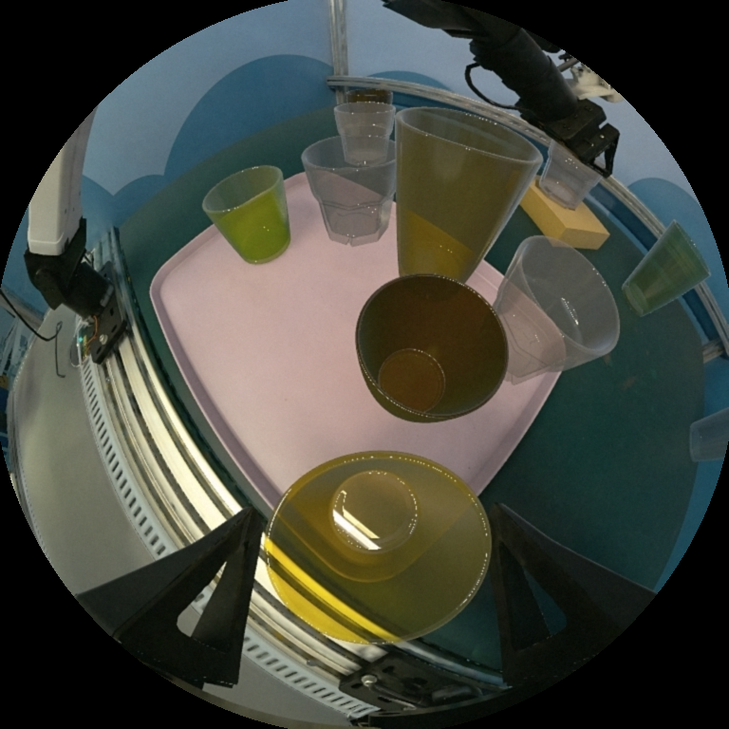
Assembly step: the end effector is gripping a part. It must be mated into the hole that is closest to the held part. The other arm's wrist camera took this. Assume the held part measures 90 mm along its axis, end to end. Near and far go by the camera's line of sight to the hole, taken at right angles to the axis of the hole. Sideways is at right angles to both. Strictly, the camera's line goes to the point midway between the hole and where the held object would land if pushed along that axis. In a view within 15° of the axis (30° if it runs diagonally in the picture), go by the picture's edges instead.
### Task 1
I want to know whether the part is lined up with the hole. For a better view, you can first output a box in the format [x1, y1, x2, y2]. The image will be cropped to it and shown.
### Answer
[490, 150, 590, 250]
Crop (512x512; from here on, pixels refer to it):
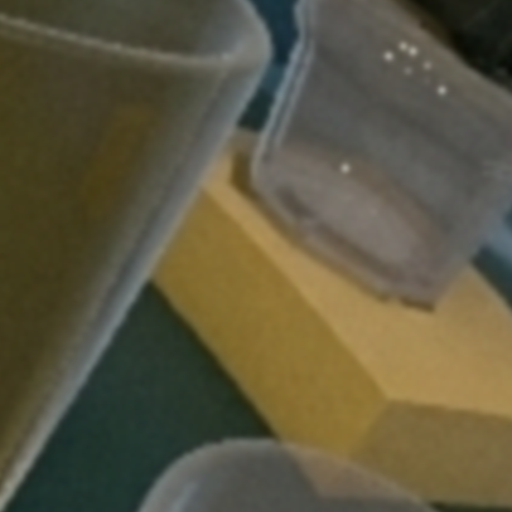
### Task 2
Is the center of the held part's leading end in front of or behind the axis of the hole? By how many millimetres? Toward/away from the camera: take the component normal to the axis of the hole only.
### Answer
Hard to tell from this view: probably between 6.0 mm in front and 14.0 mm behind. A closer look or another angle would help.
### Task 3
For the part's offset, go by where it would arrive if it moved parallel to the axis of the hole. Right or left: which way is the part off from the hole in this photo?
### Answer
It's off to the right.
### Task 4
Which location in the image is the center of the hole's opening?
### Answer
(334, 228)
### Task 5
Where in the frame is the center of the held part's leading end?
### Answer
(344, 229)
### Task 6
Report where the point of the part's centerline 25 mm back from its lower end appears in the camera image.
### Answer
(380, 164)
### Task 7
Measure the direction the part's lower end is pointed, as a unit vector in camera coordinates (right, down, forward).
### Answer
[0.00, 0.34, 0.94]
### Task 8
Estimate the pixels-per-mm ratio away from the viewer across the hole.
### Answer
1.0
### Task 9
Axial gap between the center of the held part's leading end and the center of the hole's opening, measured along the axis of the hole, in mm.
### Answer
2.6 mm
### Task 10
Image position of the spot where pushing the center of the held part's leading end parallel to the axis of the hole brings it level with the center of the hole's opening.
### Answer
(340, 236)
